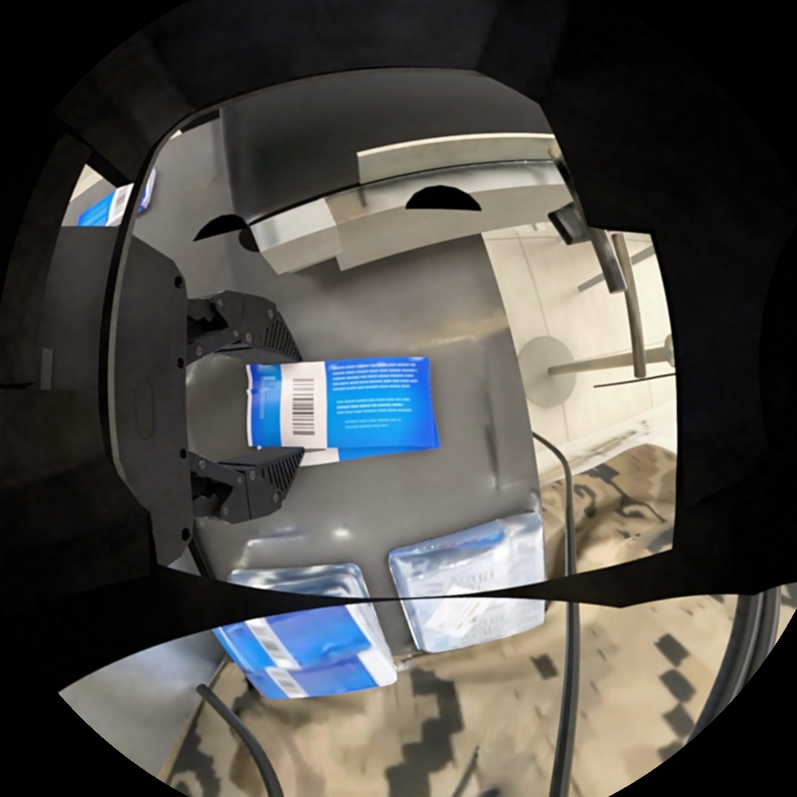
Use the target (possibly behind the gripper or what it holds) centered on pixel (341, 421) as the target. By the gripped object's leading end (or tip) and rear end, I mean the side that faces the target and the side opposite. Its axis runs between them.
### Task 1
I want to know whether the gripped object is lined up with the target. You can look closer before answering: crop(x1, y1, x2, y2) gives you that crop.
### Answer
crop(150, 210, 520, 580)
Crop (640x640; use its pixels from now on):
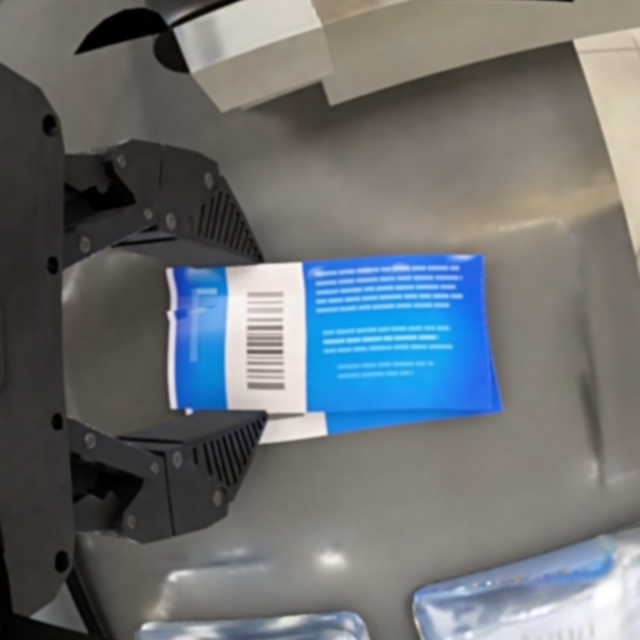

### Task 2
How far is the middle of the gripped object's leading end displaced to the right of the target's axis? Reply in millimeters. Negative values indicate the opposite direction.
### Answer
-4.7

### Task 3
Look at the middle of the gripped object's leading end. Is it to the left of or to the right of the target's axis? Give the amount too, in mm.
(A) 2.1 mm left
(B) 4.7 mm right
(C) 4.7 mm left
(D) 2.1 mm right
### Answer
C

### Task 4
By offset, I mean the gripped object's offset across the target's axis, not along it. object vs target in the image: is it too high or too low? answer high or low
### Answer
high

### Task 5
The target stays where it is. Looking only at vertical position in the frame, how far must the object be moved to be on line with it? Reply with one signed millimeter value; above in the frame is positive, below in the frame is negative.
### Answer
-8.1 mm

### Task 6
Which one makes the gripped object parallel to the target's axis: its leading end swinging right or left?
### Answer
left

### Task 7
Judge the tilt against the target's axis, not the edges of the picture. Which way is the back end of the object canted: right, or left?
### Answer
It's canted left.

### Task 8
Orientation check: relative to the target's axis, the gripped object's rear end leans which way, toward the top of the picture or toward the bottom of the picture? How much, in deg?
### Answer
0°

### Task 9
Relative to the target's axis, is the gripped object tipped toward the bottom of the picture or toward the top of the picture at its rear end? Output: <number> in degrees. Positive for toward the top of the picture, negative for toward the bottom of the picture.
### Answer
0

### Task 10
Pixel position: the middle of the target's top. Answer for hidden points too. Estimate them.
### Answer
(331, 366)

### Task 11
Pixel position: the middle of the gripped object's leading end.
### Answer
(317, 345)

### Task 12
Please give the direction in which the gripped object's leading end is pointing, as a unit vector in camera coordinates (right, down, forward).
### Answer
[0.03, 0.00, 1.00]

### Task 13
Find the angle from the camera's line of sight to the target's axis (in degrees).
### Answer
9°

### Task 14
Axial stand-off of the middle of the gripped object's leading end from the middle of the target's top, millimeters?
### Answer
Can't tell exactly when looking along the axis: about 0 to 13 mm. A side view would settle it.

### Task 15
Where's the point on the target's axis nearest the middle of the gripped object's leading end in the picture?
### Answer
(329, 367)

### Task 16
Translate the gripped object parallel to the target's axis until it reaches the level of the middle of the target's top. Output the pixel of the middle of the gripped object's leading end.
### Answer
(319, 345)
